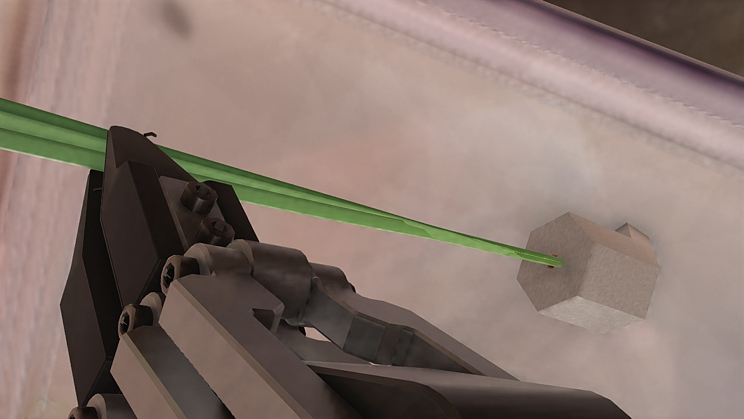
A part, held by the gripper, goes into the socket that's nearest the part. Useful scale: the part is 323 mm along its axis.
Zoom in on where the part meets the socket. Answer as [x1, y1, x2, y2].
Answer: [510, 200, 610, 300]
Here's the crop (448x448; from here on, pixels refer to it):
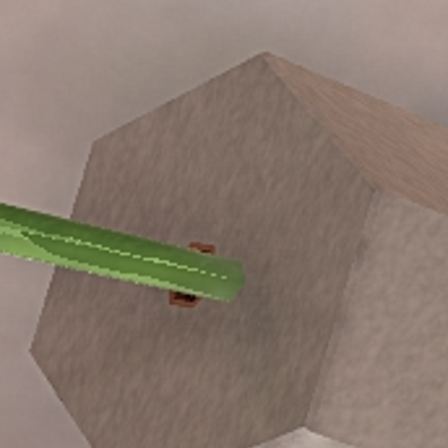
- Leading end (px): [232, 281]

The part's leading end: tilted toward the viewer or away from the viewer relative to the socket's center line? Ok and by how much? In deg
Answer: Away, 10.4°

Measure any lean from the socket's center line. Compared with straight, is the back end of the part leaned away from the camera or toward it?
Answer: Toward the camera

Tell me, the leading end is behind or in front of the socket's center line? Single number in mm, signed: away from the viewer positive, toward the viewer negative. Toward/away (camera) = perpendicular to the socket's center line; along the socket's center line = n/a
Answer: -6.6

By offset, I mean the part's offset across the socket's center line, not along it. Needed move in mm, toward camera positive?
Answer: -6.6 mm
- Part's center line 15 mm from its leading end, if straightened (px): [96, 231]
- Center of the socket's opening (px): [192, 275]

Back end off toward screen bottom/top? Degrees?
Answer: Toward screen bottom, 3.9°

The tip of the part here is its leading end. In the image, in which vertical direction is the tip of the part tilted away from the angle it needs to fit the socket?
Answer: Up
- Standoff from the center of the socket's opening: 1.8 mm
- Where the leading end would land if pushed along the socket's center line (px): [248, 287]
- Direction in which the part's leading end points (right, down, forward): [0.77, 0.20, 0.61]
